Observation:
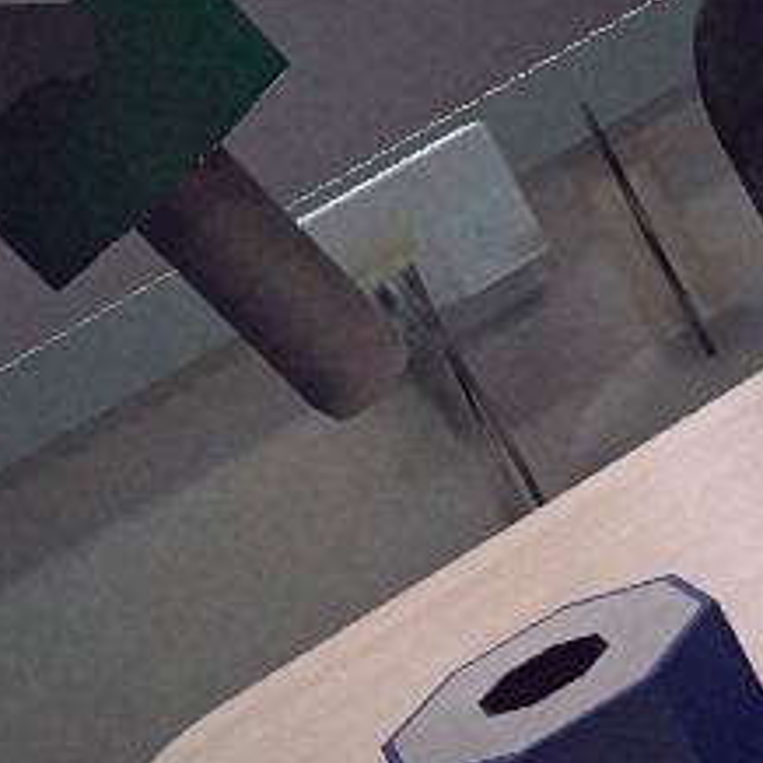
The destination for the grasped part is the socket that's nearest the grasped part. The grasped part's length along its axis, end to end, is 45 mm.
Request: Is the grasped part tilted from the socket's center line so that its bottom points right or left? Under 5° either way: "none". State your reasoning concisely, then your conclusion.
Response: Bottom at (375, 388)
30 mm back along its center line: (154, 162)
If it were straight, that would be at (220, 113)
The difference has a component of 81.3 px left
At about 10.62 px/mm, that's 81.3 / 10.62 = 7.7 mm
Its tail end leans asin(7.7 / 30) = 15° that way, so its bottom points right
Final answer: Right

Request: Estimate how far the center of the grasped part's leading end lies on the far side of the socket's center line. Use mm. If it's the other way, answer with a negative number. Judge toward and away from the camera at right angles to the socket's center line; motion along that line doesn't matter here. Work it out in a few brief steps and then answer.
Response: Bottom at (375, 388), socket at (542, 674)
Gap along the axis ≈ 33.1 mm
Pushed straight in, it lands at (532, 668)
Its miss has a component of 9.9 px away from the camera
Scale that way ≈ 2.92 px/mm
Offset = 9.9 / 2.92 = 3.4 mm
Final answer: +3.4

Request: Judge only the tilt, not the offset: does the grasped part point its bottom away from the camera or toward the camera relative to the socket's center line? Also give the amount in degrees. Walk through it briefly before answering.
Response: If it were straight, the grasped part would be seen about 82° from end-on
It's seen about 79° from end-on
Its tail end leans 82 - 79 = 3° toward the camera, so its bottom points away from the camera
Final answer: Away, 3°
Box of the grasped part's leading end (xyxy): [336, 350, 414, 426]
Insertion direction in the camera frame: [0.47, 0.85, 0.24]
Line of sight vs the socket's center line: 73°
